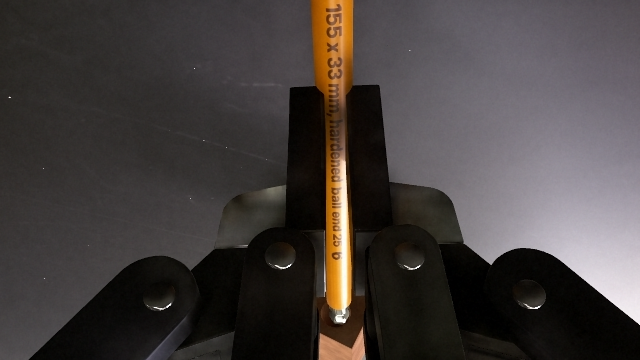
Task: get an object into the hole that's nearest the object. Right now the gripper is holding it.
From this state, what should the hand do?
Tilt the object's rear end 7.4° nearer to the camera, pivoting on its leading end. Shift the object 1.1 mm to the left and 7.8 mm further from the camera. Then push it straight in.

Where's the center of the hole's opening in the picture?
x=335, y=312

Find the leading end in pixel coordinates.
x=339, y=316

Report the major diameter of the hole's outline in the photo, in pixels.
30 px

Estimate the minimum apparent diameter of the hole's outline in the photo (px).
28 px

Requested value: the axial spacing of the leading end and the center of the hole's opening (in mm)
17.2 mm

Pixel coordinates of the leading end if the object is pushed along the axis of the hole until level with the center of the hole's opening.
x=340, y=334

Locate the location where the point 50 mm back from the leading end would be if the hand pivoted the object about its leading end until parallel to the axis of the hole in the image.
x=335, y=249

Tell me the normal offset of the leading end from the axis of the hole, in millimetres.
7.8 mm

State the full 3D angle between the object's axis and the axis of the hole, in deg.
7.5°
